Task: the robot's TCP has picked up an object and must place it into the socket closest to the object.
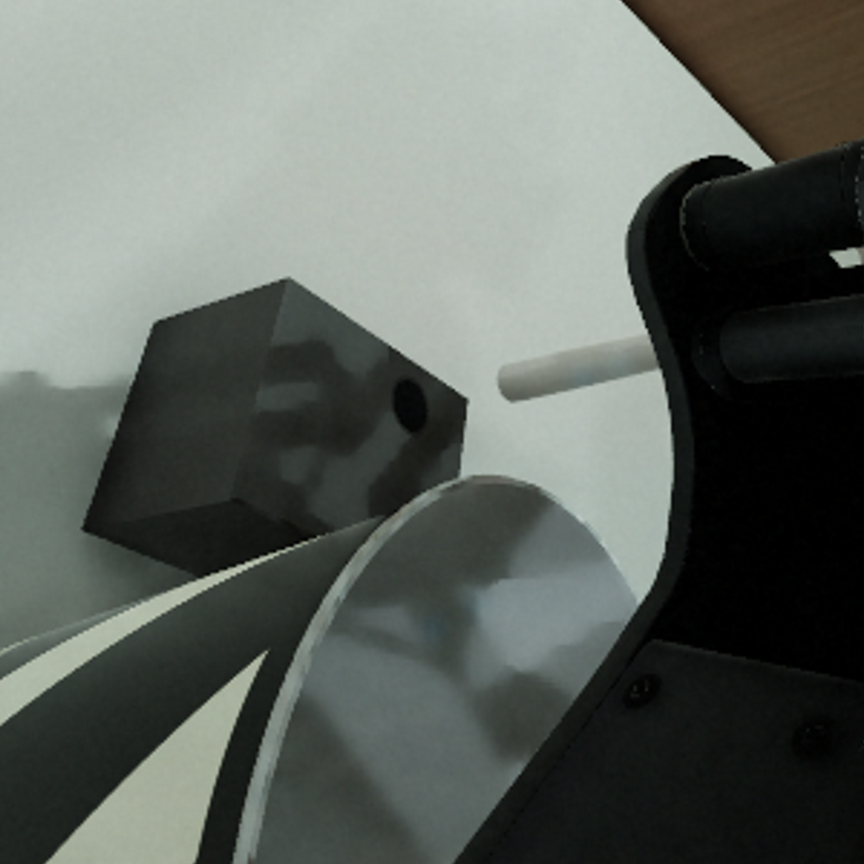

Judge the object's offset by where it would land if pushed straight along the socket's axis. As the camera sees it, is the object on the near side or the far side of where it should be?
the far side

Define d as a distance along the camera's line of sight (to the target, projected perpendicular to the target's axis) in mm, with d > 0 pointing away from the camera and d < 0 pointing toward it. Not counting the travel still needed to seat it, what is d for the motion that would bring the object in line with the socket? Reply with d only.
-5.4

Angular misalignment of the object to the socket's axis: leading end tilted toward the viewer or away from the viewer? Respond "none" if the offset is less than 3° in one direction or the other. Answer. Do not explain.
Away
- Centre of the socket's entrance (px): (410, 405)
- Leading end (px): (510, 383)
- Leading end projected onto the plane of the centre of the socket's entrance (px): (426, 402)
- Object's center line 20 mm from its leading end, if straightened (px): (597, 362)
